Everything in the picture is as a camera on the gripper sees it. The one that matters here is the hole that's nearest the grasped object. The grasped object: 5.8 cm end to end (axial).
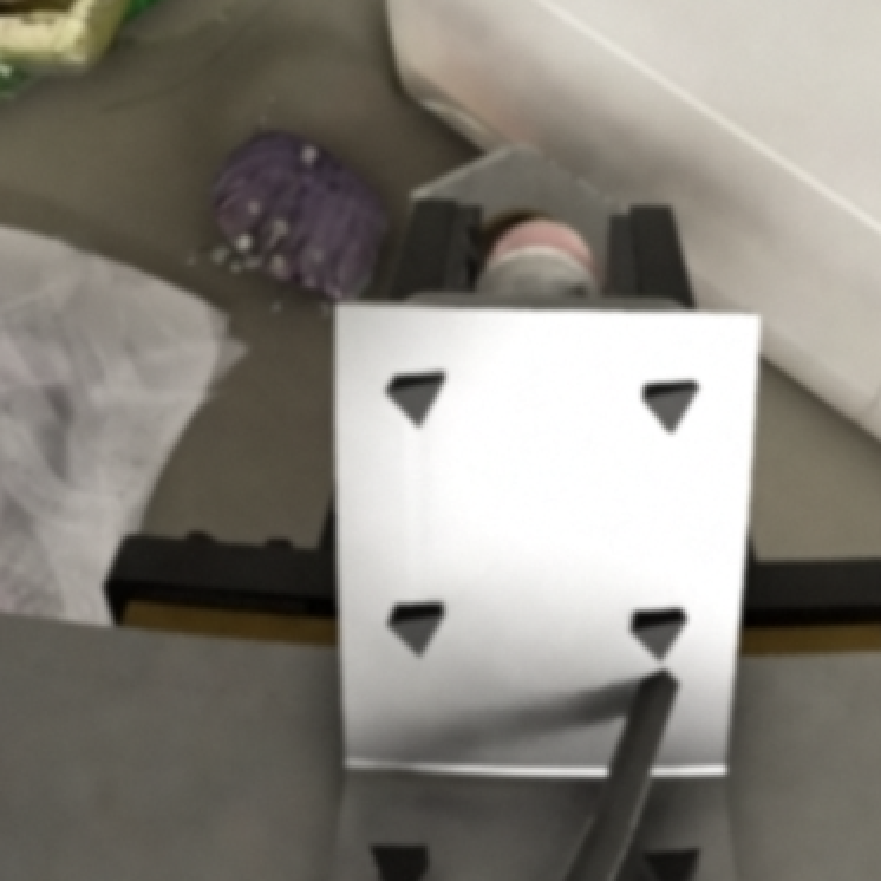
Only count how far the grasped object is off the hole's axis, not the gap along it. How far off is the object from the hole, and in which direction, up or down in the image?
1.5 mm up
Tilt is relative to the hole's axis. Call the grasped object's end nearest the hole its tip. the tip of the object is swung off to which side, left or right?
right
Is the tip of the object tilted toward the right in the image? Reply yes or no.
yes
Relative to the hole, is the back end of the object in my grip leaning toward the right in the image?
No
